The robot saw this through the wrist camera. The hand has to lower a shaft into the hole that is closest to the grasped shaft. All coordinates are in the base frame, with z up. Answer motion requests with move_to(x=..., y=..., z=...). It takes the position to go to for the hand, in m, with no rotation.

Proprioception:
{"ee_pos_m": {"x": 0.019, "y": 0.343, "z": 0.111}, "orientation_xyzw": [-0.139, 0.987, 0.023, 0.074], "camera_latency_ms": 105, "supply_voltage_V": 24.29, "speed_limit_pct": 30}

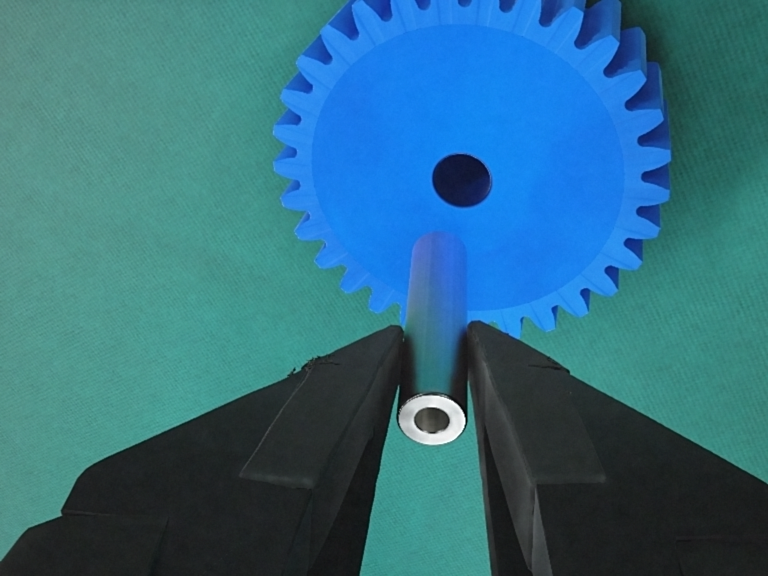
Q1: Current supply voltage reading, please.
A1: 24.29 V
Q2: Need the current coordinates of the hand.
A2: {"x": 0.019, "y": 0.343, "z": 0.111}
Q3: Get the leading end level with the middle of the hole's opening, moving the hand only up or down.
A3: move_to(x=0.019, y=0.343, z=0.081)
